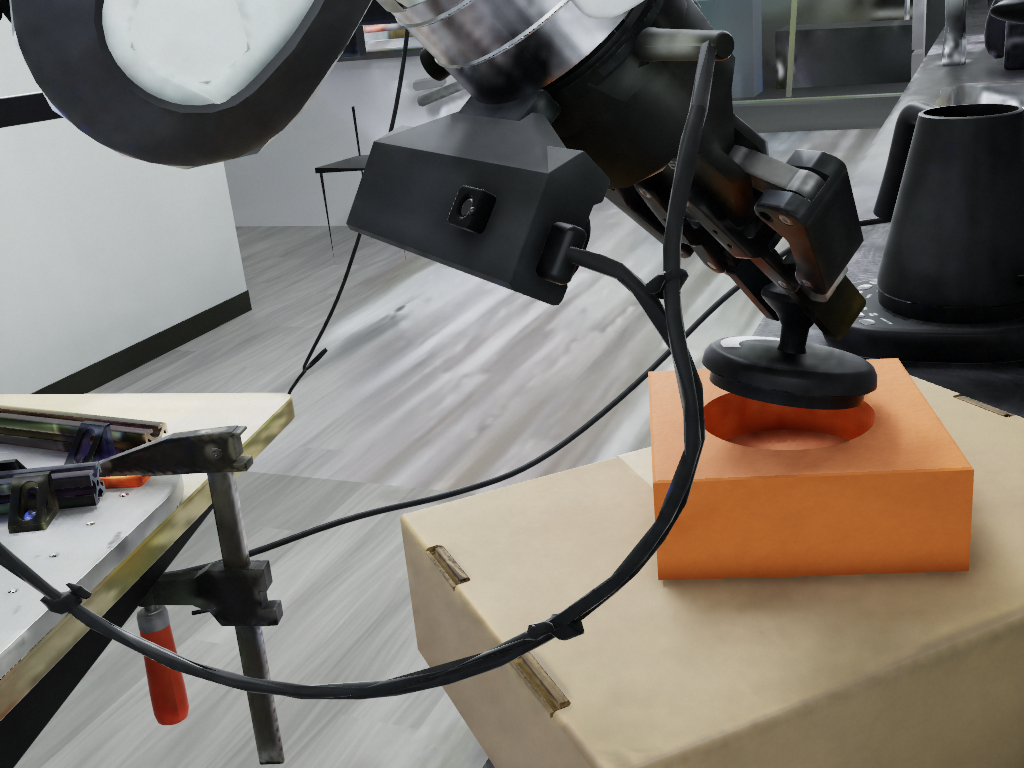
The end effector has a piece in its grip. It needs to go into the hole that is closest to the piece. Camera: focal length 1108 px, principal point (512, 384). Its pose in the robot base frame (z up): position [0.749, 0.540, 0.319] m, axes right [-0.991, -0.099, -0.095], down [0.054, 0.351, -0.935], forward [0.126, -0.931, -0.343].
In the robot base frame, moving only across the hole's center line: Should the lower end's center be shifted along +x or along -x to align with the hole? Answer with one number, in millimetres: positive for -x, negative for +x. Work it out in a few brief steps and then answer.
Move right ≈ 0.0 mm, along [-0.99, 0.12, 0.00]
Move to the far side ≈ -0.8 mm, along [-0.12, -0.99, 0.00]
x: 0.0 × -0.99 + -0.8 × -0.12 = 0.1 mm
=> -0.1

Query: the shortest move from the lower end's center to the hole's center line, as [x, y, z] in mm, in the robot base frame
[0.0, 0.8, 0.0]

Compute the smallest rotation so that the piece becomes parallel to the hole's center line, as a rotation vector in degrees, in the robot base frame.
[-7, 10, 0]

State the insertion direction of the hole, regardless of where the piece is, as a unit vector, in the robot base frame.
[0.00, 0.00, -1.00]

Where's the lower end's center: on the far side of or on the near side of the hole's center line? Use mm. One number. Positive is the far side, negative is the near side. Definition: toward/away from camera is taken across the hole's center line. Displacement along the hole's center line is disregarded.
0.8

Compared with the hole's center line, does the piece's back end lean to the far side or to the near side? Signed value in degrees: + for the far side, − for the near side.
8

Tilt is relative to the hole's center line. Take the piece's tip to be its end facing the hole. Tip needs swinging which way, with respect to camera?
Away from the camera.

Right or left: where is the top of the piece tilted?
right

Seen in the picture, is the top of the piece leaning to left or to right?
right

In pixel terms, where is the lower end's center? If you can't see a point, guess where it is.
(785, 388)

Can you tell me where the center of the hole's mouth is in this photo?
(785, 415)

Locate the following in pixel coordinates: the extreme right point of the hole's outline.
(875, 414)

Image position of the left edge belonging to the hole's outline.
(699, 415)

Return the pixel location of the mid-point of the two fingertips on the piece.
(816, 311)

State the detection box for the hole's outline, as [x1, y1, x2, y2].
[699, 384, 875, 449]

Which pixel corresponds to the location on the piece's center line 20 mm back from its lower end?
(792, 344)

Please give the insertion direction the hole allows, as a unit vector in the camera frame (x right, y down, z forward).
[0.09, 0.93, 0.34]

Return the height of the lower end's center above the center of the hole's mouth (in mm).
12.4

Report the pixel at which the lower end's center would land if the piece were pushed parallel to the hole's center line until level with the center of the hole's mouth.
(785, 414)

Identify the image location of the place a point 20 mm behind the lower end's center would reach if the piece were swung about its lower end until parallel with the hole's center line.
(784, 345)
